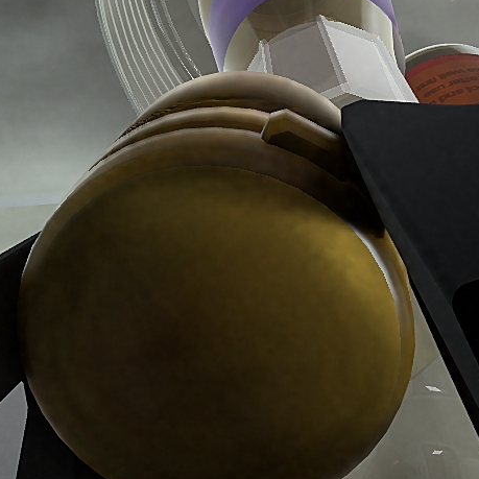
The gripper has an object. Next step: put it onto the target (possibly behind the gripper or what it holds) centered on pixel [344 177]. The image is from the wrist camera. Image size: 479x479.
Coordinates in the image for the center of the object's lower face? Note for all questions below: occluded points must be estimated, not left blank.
[244, 202]

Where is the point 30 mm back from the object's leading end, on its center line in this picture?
[214, 326]

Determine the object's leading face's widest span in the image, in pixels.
271 px

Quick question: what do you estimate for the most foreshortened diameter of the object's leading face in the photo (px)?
254 px

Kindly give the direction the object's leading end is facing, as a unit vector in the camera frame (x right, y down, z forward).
[0.09, -0.20, 0.98]

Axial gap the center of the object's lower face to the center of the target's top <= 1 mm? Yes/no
no

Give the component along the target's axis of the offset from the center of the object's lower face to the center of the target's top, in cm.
1.0 cm

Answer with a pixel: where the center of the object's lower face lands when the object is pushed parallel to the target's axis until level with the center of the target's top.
[242, 165]

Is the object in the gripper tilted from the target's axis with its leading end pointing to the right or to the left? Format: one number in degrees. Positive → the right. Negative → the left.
4.1

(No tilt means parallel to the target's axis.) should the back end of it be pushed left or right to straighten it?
right

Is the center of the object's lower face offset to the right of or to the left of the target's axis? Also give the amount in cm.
left, 1.4 cm

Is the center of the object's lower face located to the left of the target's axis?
yes

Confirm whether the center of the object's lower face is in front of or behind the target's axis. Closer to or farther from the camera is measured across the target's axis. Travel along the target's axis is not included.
in front

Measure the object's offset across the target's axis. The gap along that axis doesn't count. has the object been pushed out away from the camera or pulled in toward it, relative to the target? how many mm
pulled in toward the camera, 4 mm

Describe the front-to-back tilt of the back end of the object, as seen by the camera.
Leaning toward the camera

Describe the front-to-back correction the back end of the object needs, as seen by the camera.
Leaning away from the camera
